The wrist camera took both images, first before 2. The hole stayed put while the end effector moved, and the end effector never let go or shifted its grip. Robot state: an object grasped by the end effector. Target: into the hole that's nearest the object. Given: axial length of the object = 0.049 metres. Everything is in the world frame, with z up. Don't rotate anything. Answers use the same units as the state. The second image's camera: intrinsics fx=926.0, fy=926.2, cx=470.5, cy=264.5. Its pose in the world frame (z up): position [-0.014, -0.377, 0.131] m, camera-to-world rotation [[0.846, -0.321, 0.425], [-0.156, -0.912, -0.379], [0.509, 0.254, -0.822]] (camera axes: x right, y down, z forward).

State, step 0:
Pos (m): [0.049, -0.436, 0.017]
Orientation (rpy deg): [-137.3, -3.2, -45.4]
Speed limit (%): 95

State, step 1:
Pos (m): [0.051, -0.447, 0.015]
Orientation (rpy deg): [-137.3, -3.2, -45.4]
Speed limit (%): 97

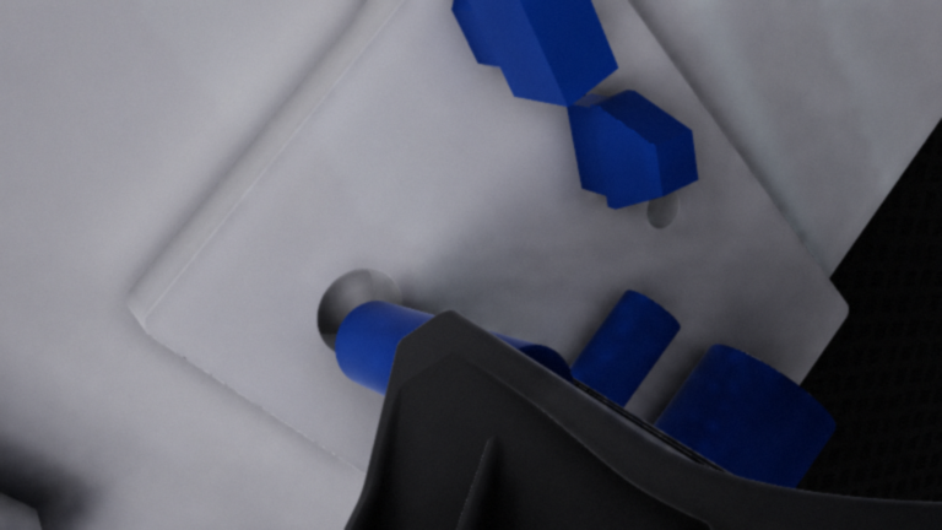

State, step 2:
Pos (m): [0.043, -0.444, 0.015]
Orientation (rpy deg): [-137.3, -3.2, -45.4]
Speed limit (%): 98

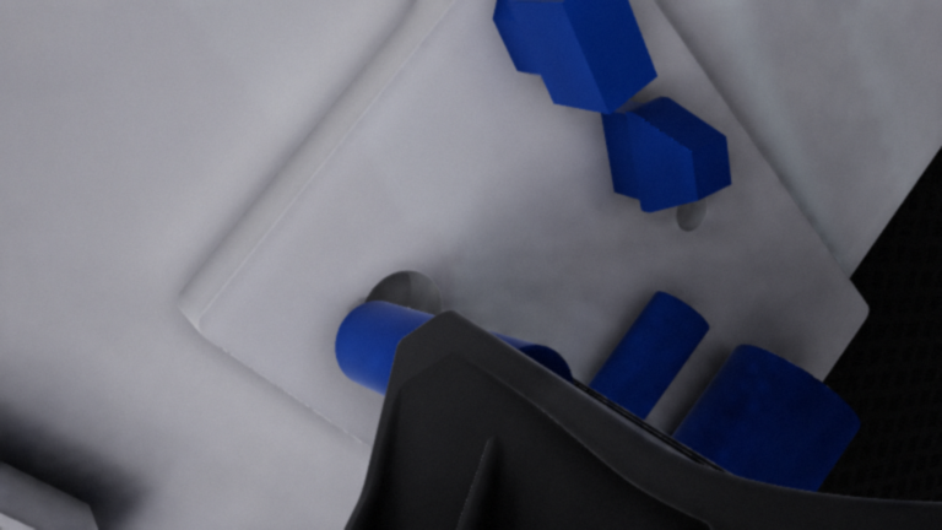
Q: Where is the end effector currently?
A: [0.043, -0.444, 0.015]

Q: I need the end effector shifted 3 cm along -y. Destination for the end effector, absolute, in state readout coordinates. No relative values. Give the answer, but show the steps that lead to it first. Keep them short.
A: Now at [0.043, -0.444, 0.015]
Move by [0.000, -0.030, 0.000]
x: 0.043 + 0.000 = 0.043
y: -0.444 - 0.030 = -0.474
z: 0.015 + 0.000 = 0.015
=> [0.043, -0.474, 0.015]
